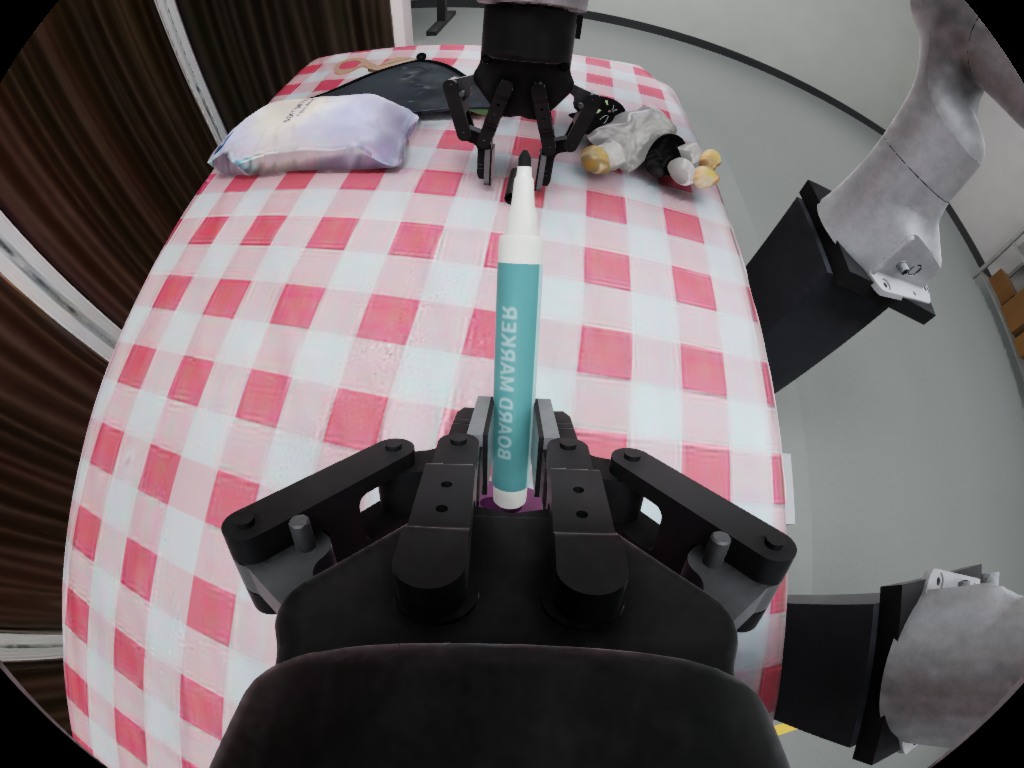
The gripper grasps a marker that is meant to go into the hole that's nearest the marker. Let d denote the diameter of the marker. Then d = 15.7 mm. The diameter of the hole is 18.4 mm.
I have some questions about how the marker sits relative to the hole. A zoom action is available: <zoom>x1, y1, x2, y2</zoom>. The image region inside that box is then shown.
<zoom>420, 360, 600, 540</zoom>
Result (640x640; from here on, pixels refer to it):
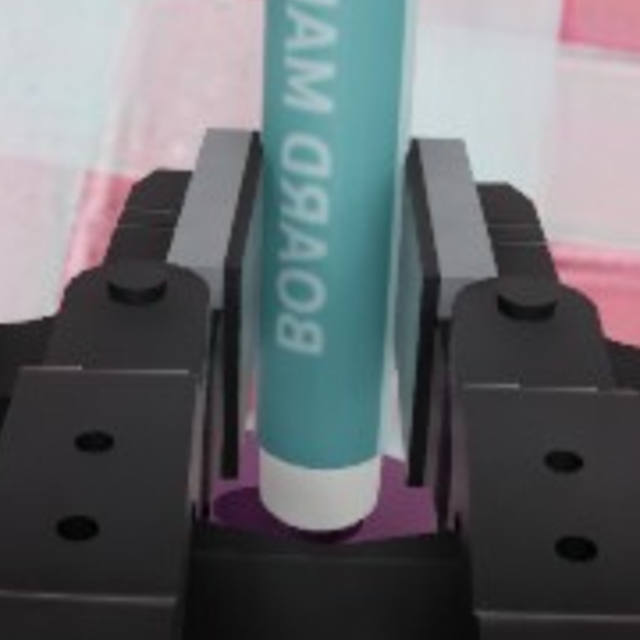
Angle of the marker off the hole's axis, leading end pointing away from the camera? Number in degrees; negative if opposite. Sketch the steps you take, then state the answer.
If it were straight, the marker would be seen about 68° from end-on
It's seen about 54° from end-on
Its tail end leans 68 - 54 = 14° toward the camera, so its leading end points away from the camera
So: 14
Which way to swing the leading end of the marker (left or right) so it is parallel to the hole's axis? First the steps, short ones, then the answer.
Leading end at (318, 500)
50 mm back along its center line: (336, 107)
If it were straight, that would be at (372, 85)
The difference has a component of 32.4 px left
At about 9.21 px/mm, that's 32.4 / 9.21 = 3.5 mm
Its tail end leans asin(3.5 / 50) = 4° that way, so its leading end points right
So: Left
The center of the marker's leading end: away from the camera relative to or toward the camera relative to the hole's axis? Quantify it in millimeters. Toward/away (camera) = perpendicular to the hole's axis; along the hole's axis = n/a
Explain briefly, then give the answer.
Leading end at (318, 500), hole at (287, 514)
Gap along the axis ≈ 3.4 mm
Pushed straight in, it lands at (315, 526)
Its miss has a component of 8.2 px toward the camera
Scale that way ≈ 3.12 px/mm
Offset = 8.2 / 3.12 = 2.6 mm
So: Toward, 2.6 mm
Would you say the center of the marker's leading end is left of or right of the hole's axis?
Right
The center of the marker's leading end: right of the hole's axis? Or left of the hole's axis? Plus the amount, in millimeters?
Right, 3.5 mm
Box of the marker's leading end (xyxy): [260, 468, 377, 535]
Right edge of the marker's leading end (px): (377, 504)
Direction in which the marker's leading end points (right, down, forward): [-0.04, 0.94, 0.33]
